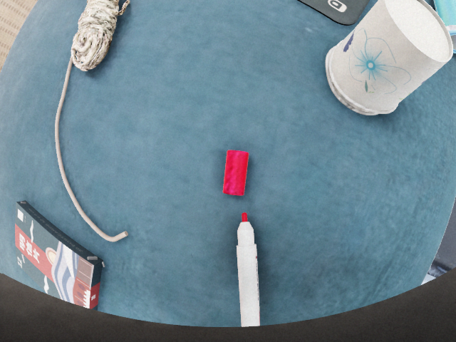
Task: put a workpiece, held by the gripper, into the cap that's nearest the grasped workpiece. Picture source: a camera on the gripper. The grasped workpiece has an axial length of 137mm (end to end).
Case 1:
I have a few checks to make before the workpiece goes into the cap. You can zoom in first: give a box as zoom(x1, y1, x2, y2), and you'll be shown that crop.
zoom(190, 160, 290, 260)
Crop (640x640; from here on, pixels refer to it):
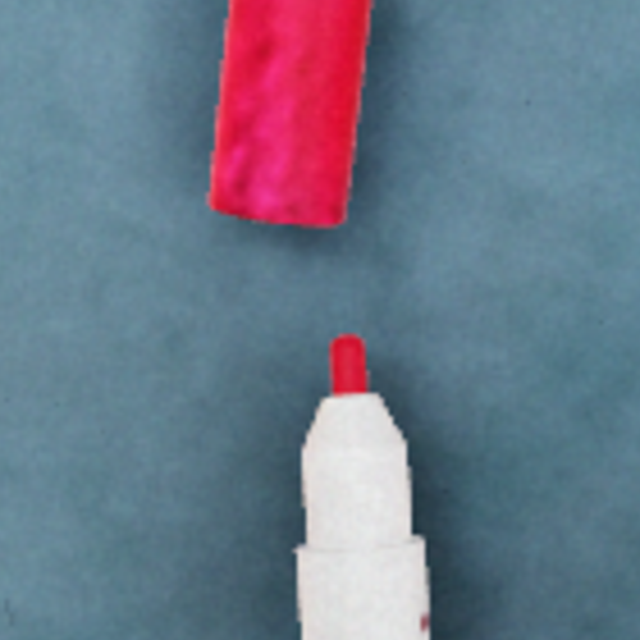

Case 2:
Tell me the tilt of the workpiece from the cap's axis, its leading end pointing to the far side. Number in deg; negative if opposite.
15

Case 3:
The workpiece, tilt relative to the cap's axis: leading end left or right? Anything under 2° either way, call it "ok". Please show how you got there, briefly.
Leading end at (346, 335)
30 mm back along its center line: (363, 593)
If it were straight, that would be at (315, 576)
The difference has a component of 47.0 px right
At about 8.58 px/mm, that's 47.0 / 8.58 = 5.5 mm
Its rear end leans asin(5.5 / 30) = 11° that way, so its leading end points left
So: left

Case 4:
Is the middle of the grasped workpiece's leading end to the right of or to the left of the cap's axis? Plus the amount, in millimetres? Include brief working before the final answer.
Leading end at (346, 335), cap at (276, 214)
Gap along the axis ≈ 13.0 mm
Pushed straight in, it lands at (359, 223)
Its miss has a component of 83.6 px right
Scale that way ≈ 8.8 px/mm
Offset = 83.6 / 8.8 = 9.5 mm
So: right, 9.5 mm

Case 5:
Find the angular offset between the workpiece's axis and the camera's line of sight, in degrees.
87°

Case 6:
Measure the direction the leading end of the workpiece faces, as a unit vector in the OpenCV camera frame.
[-0.06, -0.97, 0.25]

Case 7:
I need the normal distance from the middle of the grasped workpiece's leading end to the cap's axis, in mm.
9.5 mm
